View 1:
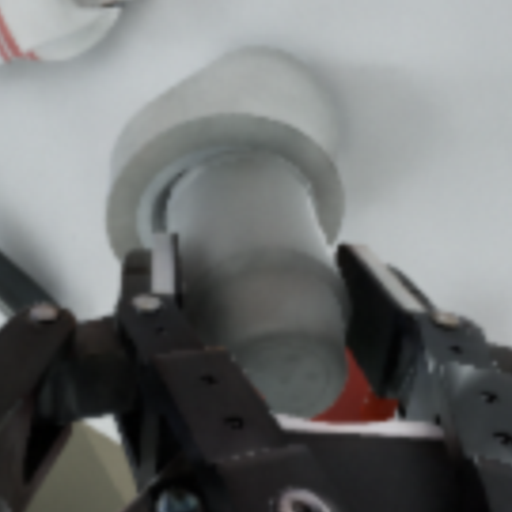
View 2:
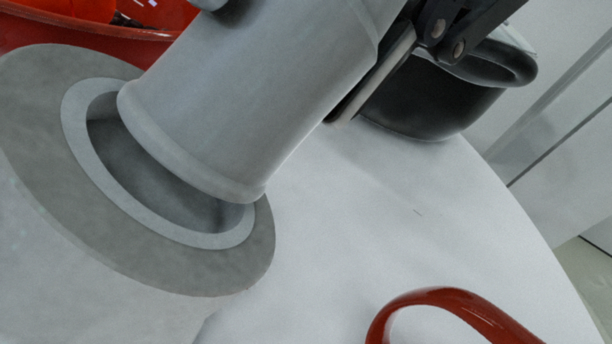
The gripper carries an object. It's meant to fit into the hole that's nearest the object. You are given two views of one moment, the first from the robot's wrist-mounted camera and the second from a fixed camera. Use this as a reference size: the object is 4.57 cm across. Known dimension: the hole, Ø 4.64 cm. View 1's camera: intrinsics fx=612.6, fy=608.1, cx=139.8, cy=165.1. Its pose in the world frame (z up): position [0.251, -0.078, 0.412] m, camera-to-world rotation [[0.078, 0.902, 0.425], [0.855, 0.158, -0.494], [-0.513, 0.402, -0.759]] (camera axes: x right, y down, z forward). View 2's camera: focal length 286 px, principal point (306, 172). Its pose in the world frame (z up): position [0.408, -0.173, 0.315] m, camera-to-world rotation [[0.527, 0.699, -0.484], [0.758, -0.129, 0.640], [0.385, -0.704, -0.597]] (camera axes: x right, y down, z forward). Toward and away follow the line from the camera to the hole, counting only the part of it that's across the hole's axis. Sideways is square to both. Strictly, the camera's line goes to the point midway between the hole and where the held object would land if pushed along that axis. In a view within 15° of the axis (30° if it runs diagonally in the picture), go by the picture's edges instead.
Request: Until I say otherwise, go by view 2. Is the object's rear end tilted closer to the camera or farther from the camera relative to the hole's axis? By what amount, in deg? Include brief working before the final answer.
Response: Leading end at (198, 147)
50 mm back along its center line: (320, 7)
If it were straight, that would be at (335, 22)
The difference has a component of 2.1 px farther from the camera
At about 0.6 px/mm, that's 2.1 / 0.6 = 3.5 mm
Its rear end leans asin(3.5 / 50) = 4° that way, so its leading end points closer to the camera
Final answer: 4° farther
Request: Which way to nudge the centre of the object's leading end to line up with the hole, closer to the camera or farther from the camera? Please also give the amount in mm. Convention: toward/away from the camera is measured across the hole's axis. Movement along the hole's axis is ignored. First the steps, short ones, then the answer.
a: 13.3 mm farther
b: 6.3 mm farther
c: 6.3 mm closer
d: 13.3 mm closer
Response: View 2: leading end at (198, 147), hole at (182, 159)
View 1: leading end at (240, 214), hole at (224, 221)
Let g be the gap along the axis, d the offset away from view 2's camera, and s the offset downward in view 2
s ≈ 0.4 mm
In view 2 it looks 5.5 mm out along the axis: 0.87 g + 0.5 d = 5.5
In view 1 it looks -1.2 mm out along the axis: 0.6 g - 0.49 d + 0.63 s = -1.2
Solving: g = 2.7 mm, d = 6.3 mm
Final answer: c
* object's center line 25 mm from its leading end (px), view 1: (250, 258)
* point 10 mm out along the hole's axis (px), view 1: (227, 240)
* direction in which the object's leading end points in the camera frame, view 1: [0.03, -0.41, 0.91]
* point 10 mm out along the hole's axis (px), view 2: (207, 136)
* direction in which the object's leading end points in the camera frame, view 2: [-0.69, 0.69, 0.20]
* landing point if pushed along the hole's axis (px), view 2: (191, 153)
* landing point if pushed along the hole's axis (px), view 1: (238, 209)
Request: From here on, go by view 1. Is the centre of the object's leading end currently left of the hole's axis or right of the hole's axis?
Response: right
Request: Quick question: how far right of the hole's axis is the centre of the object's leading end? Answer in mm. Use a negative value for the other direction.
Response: 5.3
